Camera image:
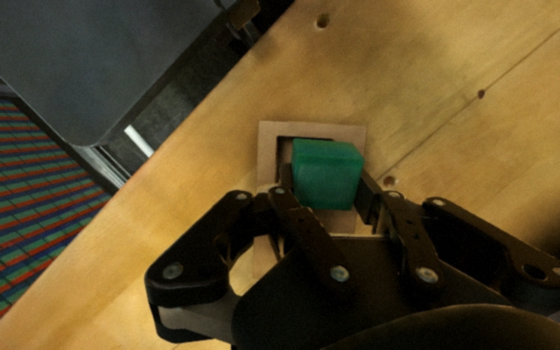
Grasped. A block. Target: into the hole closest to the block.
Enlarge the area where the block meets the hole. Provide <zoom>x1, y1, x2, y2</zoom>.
<zoom>260, 80, 400, 220</zoom>
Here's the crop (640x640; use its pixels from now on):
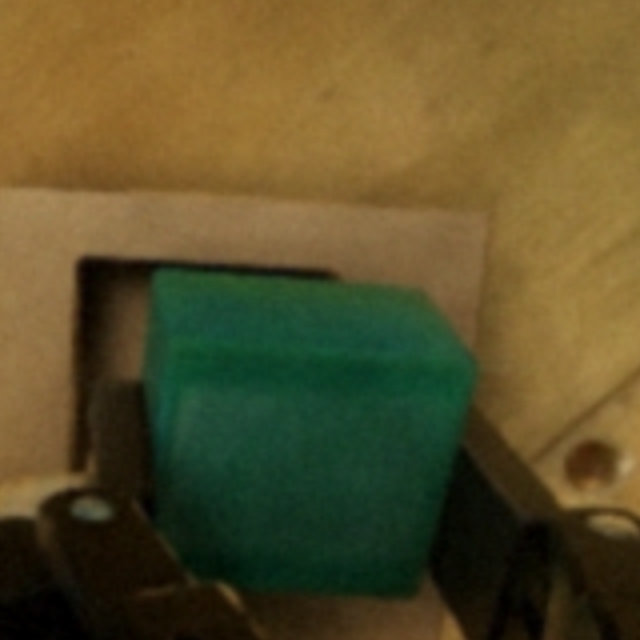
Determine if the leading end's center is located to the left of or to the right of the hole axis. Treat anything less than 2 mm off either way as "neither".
Right
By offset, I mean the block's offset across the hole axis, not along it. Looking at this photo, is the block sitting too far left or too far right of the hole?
It's sitting too far right.
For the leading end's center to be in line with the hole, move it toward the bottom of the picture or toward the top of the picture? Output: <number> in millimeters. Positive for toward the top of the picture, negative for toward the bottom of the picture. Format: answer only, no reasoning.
-1.1
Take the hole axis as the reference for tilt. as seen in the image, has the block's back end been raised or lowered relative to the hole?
it's been lowered.
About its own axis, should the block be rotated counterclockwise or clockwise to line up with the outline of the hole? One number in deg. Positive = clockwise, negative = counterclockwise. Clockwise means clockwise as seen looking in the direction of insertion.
-2
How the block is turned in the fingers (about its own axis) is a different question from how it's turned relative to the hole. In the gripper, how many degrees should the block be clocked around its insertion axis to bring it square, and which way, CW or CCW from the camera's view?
2° CCW
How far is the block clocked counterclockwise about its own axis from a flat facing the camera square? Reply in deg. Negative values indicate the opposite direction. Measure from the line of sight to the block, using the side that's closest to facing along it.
-27
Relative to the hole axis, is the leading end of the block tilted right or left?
Left
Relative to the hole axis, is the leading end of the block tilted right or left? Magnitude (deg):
5 deg left
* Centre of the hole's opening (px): (198, 386)
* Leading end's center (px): (269, 391)
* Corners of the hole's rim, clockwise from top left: (76, 255), (341, 270), (318, 512), (63, 495)
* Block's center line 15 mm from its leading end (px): (287, 439)
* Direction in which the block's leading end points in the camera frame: [-0.03, -0.47, 0.88]
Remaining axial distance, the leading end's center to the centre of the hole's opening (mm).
Hard to tell from nearly end-on: probably 0 to 15 mm. A side view would help.
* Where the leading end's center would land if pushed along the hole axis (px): (264, 380)
